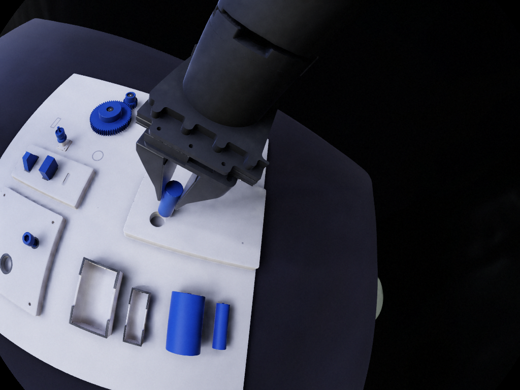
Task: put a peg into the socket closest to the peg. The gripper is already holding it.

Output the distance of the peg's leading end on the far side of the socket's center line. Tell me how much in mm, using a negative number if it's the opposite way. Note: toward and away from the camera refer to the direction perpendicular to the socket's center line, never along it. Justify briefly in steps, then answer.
Leading end at (165, 210), socket at (157, 219)
Gap along the axis ≈ 4.0 mm
Pushed straight in, it lands at (165, 211)
Its miss has a component of 8.0 px away from the camera
Scale that way ≈ 0.9 px/mm
Offset = 8.0 / 0.9 = 8.9 mm
Final answer: 8.9

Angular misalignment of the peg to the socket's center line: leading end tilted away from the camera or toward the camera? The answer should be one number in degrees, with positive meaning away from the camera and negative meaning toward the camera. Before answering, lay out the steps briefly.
If it were straight, the peg would be seen about 22° from end-on
It's seen about 24° from end-on
Its upper end leans 24 - 22 = 2° away from the camera, so its leading end points toward the camera
Final answer: -2

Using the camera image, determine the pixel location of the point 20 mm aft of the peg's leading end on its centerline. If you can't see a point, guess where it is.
(168, 202)

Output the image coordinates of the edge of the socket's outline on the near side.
(156, 226)

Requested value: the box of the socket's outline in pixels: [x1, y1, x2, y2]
[149, 211, 165, 226]

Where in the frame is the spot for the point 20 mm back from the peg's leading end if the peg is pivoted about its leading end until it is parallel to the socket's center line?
(166, 202)
